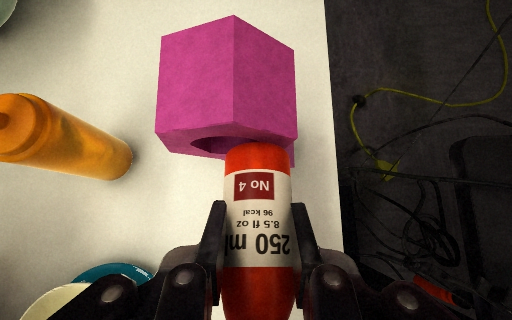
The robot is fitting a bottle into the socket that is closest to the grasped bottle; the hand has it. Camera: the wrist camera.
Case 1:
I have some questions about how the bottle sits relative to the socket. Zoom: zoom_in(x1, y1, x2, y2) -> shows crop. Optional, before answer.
zoom_in(60, 30, 350, 320)
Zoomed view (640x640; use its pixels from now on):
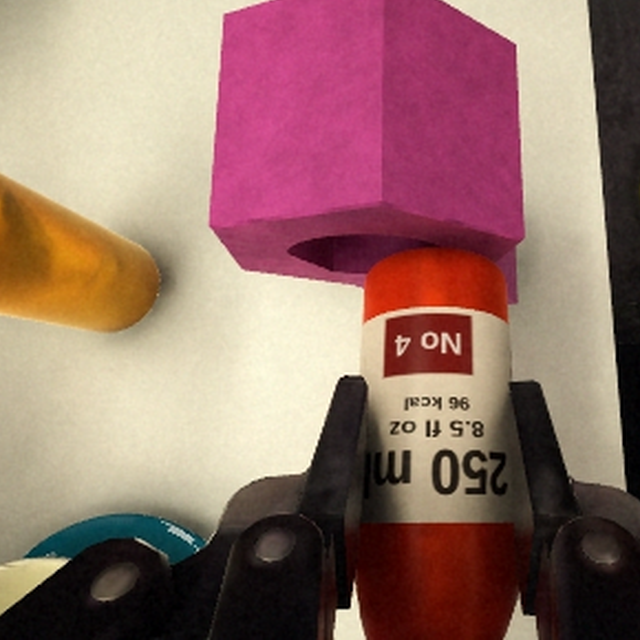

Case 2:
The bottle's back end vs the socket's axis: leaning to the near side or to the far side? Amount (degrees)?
12 deg to the near side

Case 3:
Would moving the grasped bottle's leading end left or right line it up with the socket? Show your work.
Leading end at (435, 273), socket at (369, 257)
Gap along the axis ≈ 4.2 mm
Pushed straight in, it lands at (434, 256)
Its miss has a component of 65.7 px right
Scale that way ≈ 4.26 px/mm
Offset = 65.7 / 4.26 = 15.4 mm
=> left
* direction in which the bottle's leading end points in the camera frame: [-0.01, -0.92, 0.40]
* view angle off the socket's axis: 76 deg
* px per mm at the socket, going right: 4.3
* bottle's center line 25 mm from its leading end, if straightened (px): (436, 382)
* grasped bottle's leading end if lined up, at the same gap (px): (368, 274)
